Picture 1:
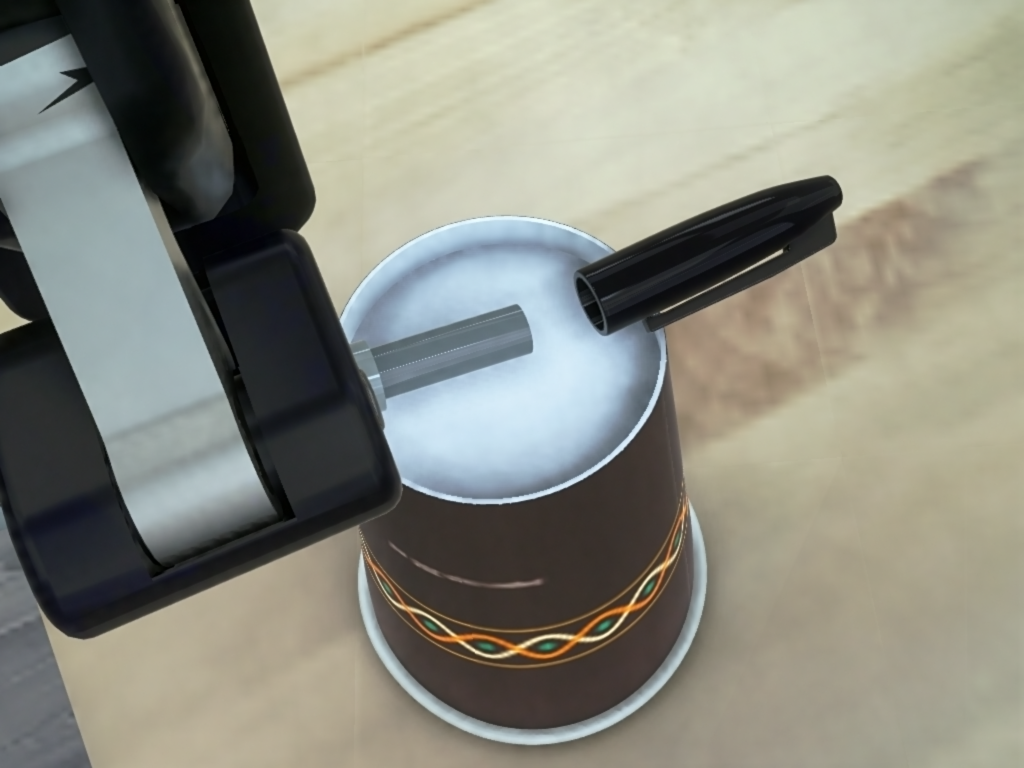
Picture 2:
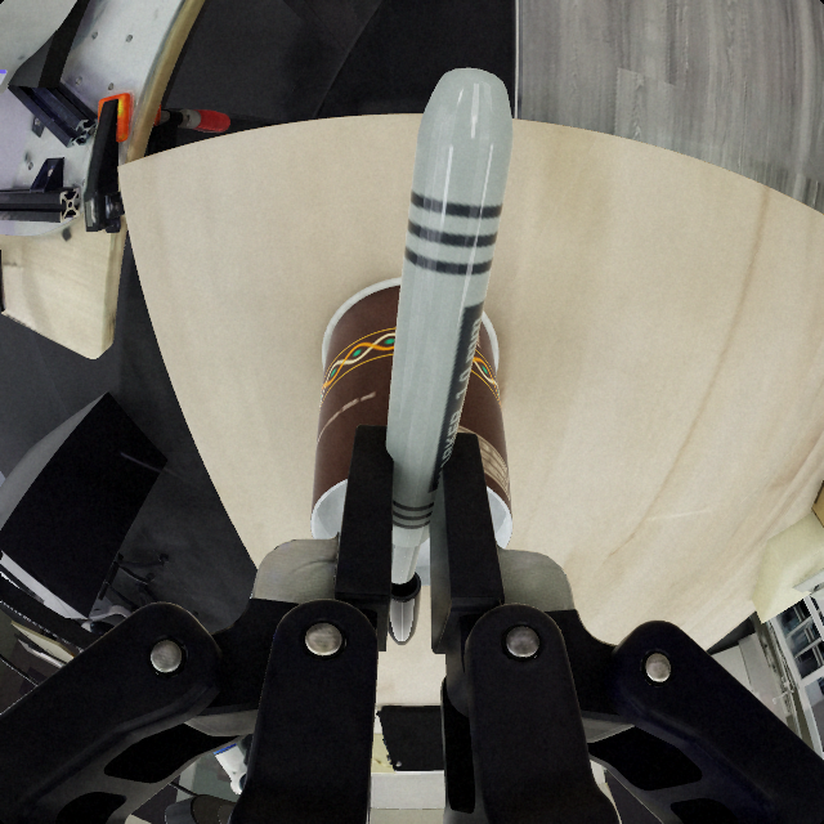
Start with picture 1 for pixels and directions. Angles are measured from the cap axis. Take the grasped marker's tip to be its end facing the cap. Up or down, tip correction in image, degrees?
Up 7°
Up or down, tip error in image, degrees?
Down 7°
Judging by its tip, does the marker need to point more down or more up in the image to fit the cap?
up
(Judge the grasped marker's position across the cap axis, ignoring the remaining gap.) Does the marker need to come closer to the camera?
No.
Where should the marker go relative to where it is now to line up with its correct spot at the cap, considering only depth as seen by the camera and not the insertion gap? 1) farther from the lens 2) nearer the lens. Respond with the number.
1
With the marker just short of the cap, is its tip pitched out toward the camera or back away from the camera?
Back away from the camera
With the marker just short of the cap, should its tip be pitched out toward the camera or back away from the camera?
Out toward the camera
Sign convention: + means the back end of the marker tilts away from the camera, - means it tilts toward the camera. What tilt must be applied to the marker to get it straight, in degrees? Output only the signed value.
+4
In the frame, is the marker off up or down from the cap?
up
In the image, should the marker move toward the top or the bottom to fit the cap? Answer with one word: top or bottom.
bottom
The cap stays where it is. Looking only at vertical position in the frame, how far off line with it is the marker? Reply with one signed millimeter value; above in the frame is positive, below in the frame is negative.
+1 mm
